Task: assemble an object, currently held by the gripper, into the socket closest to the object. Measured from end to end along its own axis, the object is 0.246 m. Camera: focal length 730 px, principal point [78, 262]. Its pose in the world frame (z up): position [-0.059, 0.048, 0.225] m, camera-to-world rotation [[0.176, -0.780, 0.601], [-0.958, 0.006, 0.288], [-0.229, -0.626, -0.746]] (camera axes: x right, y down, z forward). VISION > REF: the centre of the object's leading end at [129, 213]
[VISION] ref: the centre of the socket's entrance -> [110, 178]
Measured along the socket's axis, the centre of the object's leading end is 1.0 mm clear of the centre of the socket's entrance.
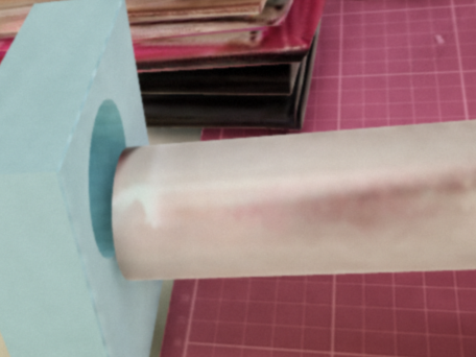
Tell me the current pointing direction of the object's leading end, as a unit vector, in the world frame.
[0.00, 1.00, -0.04]
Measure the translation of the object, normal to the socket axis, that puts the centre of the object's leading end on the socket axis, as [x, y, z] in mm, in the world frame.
[-6.2, 0.0, 21.3]
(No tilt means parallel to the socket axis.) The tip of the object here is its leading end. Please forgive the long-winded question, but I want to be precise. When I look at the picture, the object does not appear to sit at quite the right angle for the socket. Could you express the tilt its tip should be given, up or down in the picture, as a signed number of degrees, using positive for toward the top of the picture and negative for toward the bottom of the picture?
+2°
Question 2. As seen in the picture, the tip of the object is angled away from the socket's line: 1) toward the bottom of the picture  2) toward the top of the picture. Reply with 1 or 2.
1
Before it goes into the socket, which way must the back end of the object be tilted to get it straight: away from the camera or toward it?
The back end must be tilted 2° away from the camera.
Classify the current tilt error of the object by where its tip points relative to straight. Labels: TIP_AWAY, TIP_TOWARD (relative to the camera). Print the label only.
TIP_AWAY
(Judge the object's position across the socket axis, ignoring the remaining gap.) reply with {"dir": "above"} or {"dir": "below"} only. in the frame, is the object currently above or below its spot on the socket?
{"dir": "below"}
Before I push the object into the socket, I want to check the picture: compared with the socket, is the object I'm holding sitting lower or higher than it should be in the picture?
lower
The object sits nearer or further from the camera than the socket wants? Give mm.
Further, 19.6 mm.
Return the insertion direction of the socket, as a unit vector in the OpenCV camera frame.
[-0.96, 0.01, 0.29]
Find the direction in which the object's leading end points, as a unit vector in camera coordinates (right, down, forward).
[-0.95, 0.03, 0.32]
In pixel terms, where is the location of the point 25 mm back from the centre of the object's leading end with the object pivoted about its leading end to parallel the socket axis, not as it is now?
[211, 210]
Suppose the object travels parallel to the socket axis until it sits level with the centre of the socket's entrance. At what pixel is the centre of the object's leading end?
[126, 213]
